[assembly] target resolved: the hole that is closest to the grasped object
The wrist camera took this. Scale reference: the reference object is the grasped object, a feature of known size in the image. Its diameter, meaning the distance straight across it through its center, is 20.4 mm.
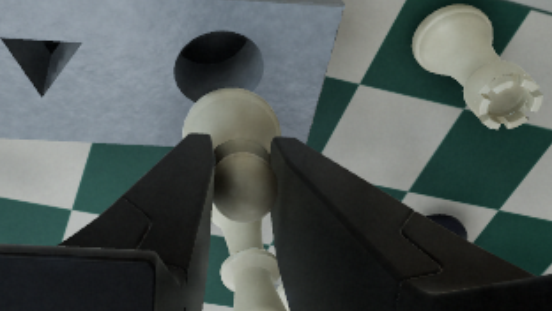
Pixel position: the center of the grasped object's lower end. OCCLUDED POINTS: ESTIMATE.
(230, 132)
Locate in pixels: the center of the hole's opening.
(218, 70)
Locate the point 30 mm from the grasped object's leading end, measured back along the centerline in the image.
(245, 195)
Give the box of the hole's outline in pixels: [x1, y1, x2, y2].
[173, 30, 263, 106]
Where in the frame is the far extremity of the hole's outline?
(226, 105)
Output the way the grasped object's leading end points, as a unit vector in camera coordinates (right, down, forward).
[0.03, -0.21, 0.98]
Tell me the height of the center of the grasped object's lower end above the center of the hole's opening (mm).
18.7 mm
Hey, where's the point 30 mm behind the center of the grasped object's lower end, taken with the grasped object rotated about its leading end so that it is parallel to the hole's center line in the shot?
(255, 244)
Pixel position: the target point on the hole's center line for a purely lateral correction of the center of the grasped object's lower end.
(229, 118)
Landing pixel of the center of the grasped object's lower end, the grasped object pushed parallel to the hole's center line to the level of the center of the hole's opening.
(219, 83)
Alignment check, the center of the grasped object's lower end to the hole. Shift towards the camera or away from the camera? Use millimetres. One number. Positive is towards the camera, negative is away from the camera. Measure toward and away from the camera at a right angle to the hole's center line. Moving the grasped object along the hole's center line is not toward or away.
3.7
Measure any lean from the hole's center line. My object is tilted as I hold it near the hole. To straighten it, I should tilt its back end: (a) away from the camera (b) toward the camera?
a
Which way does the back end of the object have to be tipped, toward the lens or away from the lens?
Away from the lens
